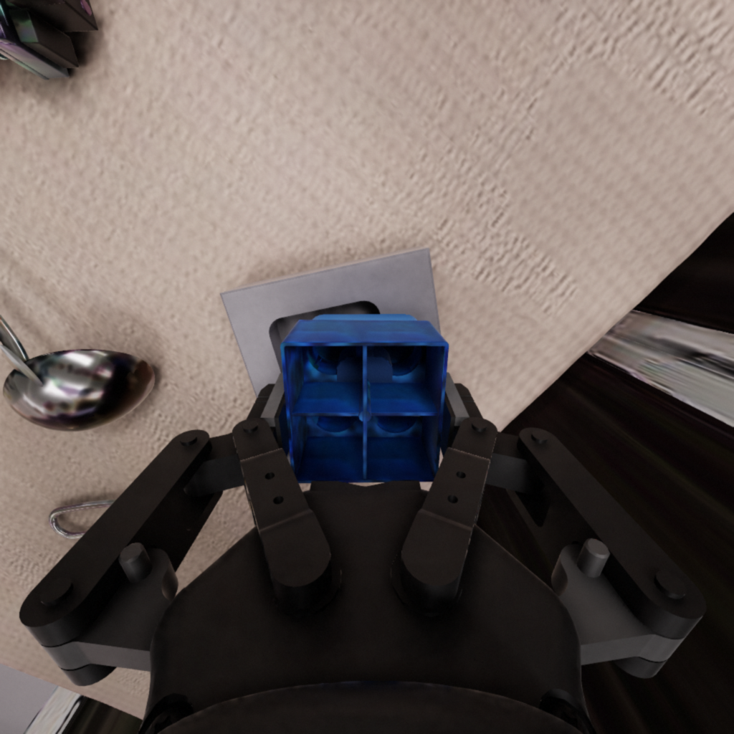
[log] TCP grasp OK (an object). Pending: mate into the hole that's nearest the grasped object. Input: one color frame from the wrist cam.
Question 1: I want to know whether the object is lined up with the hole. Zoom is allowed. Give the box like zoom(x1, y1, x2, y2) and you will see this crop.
zoom(230, 230, 530, 530)
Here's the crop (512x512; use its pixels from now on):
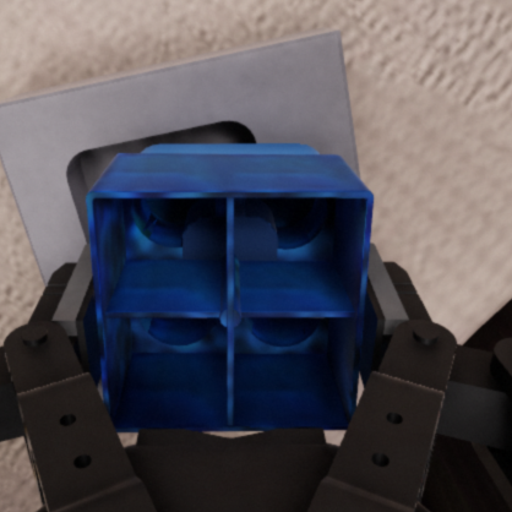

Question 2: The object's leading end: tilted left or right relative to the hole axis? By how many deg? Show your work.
Leading end at (229, 236)
50 mm back along its center line: (230, 307)
If it were straight, that would be at (229, 308)
The difference has a component of 0.4 px right
At about 4.09 px/mm, that's 0.4 / 4.09 = 0.1 mm
Its tail end leans asin(0.1 / 50) = 0° that way
Answer: 0°

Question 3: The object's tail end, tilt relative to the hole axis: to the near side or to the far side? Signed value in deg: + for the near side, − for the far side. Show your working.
If it were straight, the object would be seen about 21° from end-on
It's seen about 20° from end-on
Its tail end leans 21 - 20 = 1° to the near side, so its leading end points to the far side
Answer: 1

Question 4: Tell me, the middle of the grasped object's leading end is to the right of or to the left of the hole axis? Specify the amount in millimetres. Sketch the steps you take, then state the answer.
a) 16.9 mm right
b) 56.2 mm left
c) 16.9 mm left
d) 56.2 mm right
Leading end at (229, 236), hole at (177, 228)
Gap along the axis ≈ 0.9 mm
Pushed straight in, it lands at (229, 235)
Its miss has a component of 52.3 px right
Scale that way ≈ 3.09 px/mm
Offset = 52.3 / 3.09 = 16.9 mm
Answer: a

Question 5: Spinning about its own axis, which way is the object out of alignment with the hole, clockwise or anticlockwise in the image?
It's out clockwise.
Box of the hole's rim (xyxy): [59, 115, 286, 328]
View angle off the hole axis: 20°
